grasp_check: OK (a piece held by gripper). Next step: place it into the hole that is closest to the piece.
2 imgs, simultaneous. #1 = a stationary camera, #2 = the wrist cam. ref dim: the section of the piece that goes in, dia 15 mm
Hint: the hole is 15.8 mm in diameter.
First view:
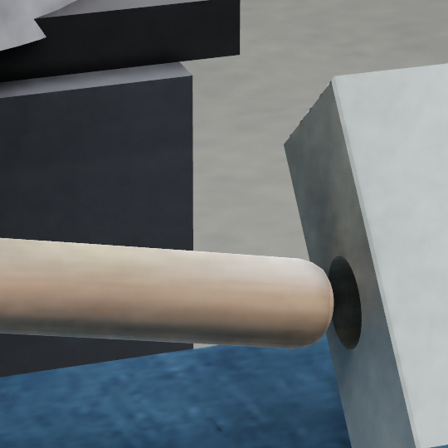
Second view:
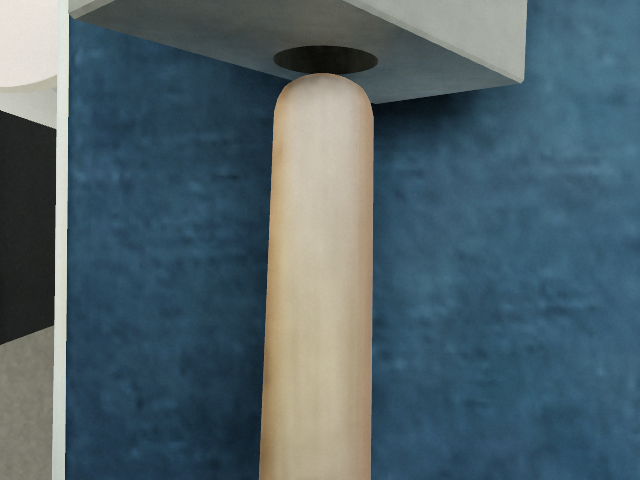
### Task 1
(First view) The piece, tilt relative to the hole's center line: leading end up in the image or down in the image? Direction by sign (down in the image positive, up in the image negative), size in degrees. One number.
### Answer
10

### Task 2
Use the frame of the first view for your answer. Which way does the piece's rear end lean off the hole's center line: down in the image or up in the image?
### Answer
up

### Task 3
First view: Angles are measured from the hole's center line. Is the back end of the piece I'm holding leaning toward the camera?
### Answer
Yes.

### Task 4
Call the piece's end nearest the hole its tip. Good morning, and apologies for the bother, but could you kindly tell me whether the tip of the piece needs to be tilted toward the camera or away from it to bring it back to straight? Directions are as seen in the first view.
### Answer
Toward
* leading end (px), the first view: [324, 305]
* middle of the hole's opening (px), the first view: [344, 302]
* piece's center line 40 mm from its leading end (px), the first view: [91, 292]
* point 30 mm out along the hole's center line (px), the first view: [169, 327]
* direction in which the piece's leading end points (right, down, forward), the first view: [0.91, 0.07, 0.41]
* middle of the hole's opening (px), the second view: [325, 61]
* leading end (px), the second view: [324, 85]
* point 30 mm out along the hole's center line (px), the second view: [319, 261]
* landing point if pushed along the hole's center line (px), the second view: [325, 61]
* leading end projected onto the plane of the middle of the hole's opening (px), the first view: [344, 302]

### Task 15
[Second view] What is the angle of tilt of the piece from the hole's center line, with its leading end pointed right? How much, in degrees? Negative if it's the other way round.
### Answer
1

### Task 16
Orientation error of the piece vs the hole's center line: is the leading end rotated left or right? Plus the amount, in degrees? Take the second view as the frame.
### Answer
right, 1°
